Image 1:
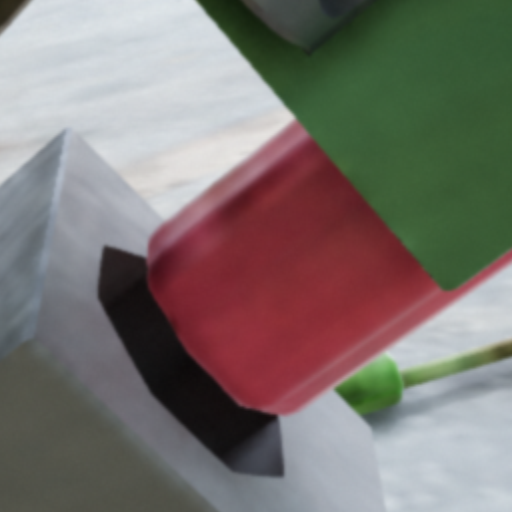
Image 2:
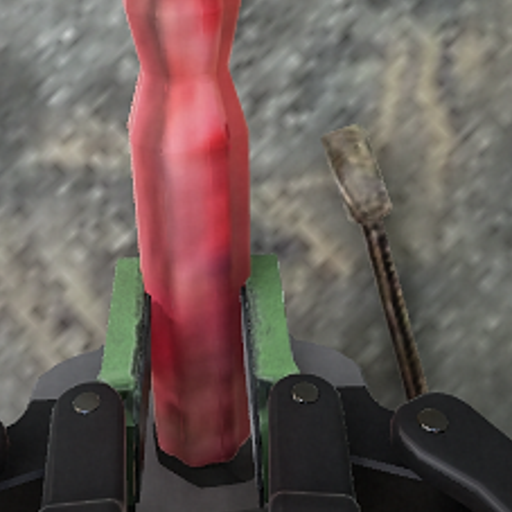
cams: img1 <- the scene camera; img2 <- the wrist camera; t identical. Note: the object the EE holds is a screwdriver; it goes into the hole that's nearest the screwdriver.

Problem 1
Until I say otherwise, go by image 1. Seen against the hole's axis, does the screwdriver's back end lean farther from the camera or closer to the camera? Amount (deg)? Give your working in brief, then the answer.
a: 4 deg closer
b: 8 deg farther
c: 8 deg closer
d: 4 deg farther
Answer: If it were straight, the screwdriver would be seen about 71° from end-on
It's seen about 75° from end-on
Its back end leans 75 - 71 = 4° farther from the camera, so its leading end points closer to the camera
=> d

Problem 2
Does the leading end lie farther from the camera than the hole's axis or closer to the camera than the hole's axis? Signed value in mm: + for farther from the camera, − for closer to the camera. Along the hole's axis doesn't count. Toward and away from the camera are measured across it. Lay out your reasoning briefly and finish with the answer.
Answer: Image 1: leading end at [204, 336], hole at [193, 360]
Image 2: leading end at [203, 431], hole at [212, 435]
Let g be the gap along the axis, d the offset away from image 1's camera, and s the offset downward in image 1
s ≈ -1.3 mm
In image 1 it looks 2.5 mm out along the axis: 0.94 g + 0.33 d = 2.5
In image 2 it looks -2.2 mm across the axis (right is positive): -0.98 d + 0.18 s = -2.2
Solving: g = 2.0 mm, d = 2.0 mm
=> +2.0
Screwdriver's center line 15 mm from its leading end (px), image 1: [321, 249]
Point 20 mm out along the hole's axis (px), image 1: [348, 244]
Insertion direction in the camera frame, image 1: [-0.69, 0.57, 0.44]
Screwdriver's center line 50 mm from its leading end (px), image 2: [192, 258]
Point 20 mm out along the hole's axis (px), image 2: [214, 372]
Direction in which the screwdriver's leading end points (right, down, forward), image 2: [0.06, 0.91, 0.41]
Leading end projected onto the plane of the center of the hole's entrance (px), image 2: [203, 437]
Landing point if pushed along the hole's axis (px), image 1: [190, 346]

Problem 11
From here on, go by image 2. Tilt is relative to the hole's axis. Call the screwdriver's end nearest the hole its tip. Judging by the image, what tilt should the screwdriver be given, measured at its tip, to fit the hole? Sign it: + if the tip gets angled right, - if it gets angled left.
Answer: -4°

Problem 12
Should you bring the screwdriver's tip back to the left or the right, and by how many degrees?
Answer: The left, 4°

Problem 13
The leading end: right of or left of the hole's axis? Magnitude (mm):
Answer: Left, 2.2 mm

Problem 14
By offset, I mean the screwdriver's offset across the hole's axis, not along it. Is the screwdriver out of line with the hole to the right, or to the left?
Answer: left

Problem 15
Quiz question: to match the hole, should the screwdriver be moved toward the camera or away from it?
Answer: Away from it

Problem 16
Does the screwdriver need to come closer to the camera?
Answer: No.
